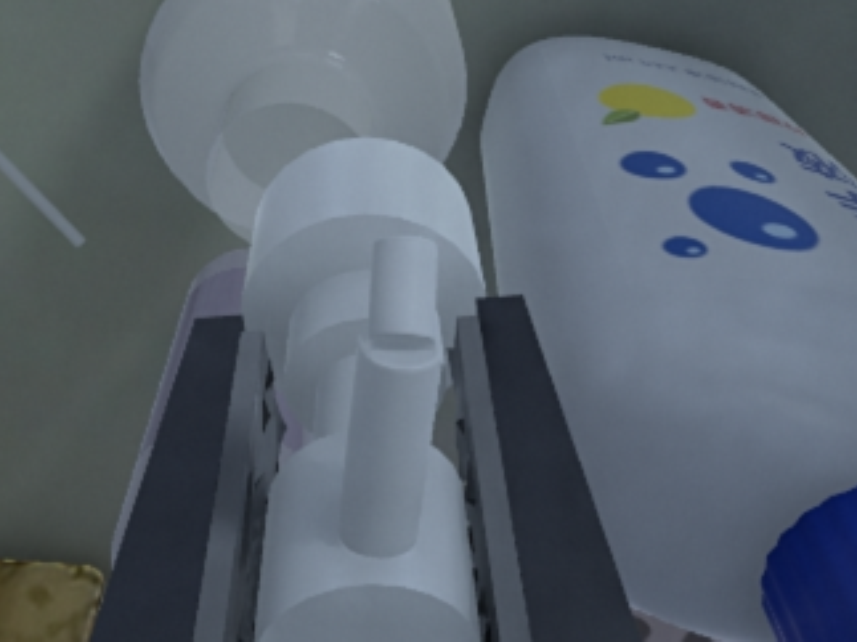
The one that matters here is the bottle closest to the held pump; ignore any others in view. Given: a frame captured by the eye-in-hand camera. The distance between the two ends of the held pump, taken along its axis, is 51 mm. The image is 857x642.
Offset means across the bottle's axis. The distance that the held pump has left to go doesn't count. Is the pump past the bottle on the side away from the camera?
Yes
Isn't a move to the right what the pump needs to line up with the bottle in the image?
No
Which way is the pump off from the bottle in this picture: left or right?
right
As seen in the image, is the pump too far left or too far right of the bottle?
Too far right
